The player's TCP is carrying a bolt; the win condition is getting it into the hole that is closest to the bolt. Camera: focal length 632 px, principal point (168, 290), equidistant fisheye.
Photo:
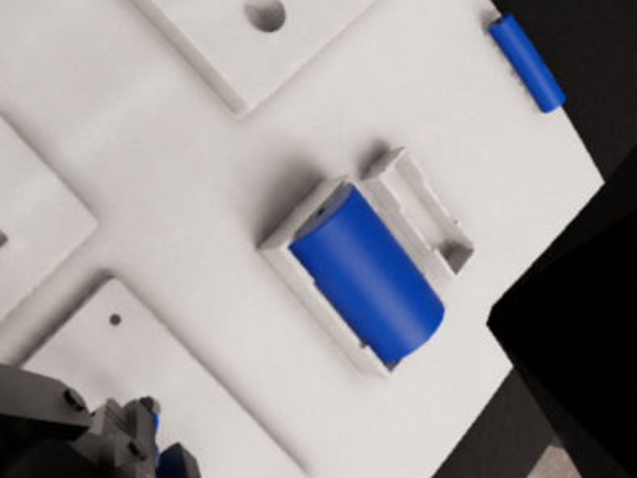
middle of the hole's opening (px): (147, 409)
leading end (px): (145, 420)
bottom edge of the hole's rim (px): (147, 422)
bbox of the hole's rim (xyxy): [134, 396, 160, 422]
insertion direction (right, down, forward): [-0.27, -0.02, 0.96]
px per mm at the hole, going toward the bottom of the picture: 2.9
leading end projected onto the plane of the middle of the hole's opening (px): (135, 410)
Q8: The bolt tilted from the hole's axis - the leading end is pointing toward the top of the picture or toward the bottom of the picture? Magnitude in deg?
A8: Can't tell exactly from this view: probably between 44 degrees up and 7 degrees down. I'd look again from closer, or from another side.
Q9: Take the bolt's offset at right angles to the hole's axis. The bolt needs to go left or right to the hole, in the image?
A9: Right
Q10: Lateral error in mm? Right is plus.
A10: -4.1 mm
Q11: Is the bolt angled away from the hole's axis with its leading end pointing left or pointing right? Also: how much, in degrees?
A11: Unclear from this view: somewhere between 0 degrees and 50 degrees right. A closer look or another angle would help.
